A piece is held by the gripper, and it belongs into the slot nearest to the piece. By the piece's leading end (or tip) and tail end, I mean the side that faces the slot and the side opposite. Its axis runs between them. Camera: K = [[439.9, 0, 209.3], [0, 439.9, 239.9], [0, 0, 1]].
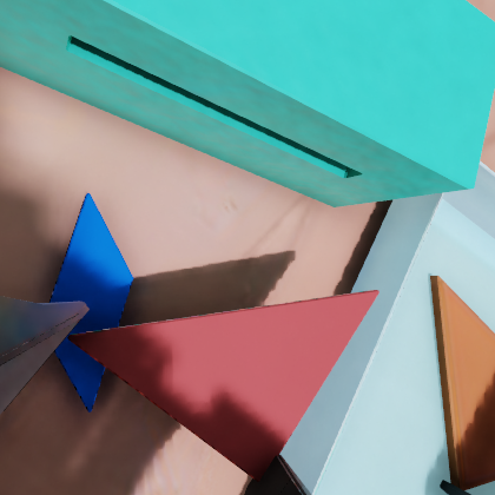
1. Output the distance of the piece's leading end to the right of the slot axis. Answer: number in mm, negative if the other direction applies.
15.3
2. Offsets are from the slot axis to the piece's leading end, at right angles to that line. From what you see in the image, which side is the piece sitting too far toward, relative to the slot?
The right
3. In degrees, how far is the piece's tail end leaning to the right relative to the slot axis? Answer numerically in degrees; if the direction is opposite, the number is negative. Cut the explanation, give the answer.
23
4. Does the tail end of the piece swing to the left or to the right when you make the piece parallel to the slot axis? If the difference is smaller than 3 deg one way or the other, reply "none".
Left
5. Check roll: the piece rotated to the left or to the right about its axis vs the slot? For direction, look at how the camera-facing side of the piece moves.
Left
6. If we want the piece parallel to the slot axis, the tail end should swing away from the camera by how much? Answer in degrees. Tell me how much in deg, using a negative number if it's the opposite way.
-1
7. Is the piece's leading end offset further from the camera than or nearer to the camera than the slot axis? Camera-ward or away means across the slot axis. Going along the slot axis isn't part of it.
Further
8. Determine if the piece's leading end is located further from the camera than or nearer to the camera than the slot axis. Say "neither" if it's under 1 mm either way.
Further
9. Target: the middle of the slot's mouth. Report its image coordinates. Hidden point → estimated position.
[229, 118]
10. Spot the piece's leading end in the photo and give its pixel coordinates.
[234, 310]
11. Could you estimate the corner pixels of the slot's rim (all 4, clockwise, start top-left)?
[68, 34], [363, 174], [344, 178], [65, 50]
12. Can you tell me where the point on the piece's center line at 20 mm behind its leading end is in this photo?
[245, 387]
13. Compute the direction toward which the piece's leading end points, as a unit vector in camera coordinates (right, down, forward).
[-0.13, -0.98, 0.12]
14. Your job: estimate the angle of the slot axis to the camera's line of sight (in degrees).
67
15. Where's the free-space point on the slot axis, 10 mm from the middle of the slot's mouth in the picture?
[219, 152]
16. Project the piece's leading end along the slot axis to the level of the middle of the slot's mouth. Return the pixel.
[282, 137]
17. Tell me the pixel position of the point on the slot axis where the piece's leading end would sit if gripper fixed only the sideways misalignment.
[178, 294]
